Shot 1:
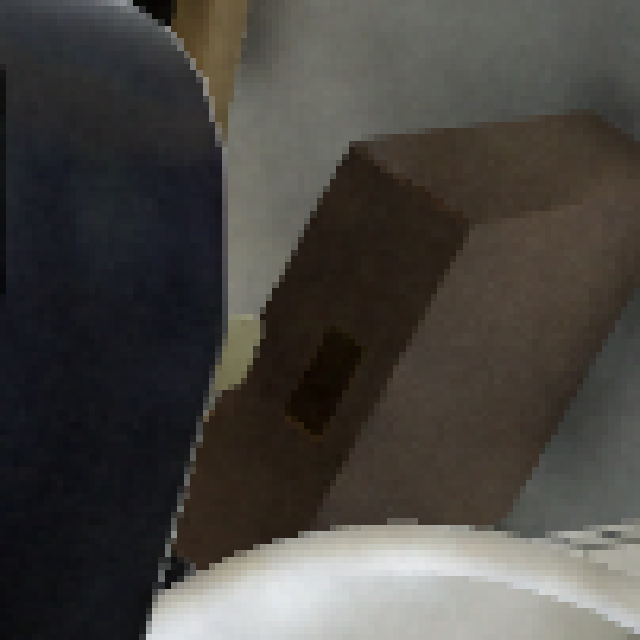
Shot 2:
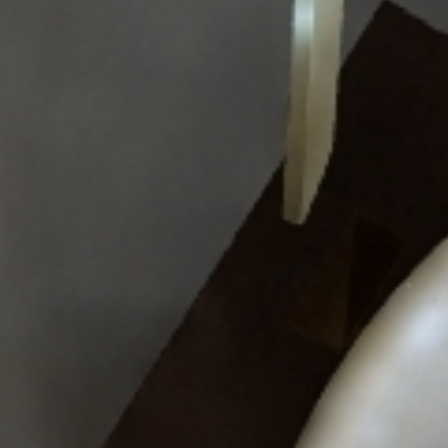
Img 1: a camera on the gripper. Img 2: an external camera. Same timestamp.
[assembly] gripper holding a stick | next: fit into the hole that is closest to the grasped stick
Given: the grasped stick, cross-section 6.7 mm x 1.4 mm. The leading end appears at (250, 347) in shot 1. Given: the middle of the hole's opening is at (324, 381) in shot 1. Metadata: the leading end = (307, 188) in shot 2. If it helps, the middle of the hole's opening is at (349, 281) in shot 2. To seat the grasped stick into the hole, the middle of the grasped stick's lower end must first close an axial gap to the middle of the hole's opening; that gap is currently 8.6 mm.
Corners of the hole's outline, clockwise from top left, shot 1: (330, 325), (366, 350), (319, 437), (284, 412)
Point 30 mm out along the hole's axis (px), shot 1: (166, 426)
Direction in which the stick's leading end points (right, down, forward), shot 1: [0.44, -0.12, 0.89]
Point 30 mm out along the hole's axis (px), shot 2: (362, 140)
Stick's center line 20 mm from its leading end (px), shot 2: (313, 90)
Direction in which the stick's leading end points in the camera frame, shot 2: [0.04, 0.35, 0.93]
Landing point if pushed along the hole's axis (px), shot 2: (304, 227)
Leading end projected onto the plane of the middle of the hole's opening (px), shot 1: (293, 336)
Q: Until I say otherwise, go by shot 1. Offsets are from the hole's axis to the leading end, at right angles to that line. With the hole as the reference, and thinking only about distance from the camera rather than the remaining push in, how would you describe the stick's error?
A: Further from the camera than the target
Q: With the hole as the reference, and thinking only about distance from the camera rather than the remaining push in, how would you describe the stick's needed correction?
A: Closer to the camera
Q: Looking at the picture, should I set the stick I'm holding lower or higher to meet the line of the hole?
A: lower
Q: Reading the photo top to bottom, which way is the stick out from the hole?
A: Toward the top
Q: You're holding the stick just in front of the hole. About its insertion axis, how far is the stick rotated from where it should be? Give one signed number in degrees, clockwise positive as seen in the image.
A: -10°
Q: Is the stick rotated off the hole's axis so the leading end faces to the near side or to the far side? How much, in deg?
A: Can't tell exactly from this view: somewhere between 25 degrees to the near side and 4 degrees to the far side. A closer look or another angle would help.
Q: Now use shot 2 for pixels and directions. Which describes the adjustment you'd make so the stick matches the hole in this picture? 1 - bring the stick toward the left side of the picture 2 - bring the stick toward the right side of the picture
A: 2
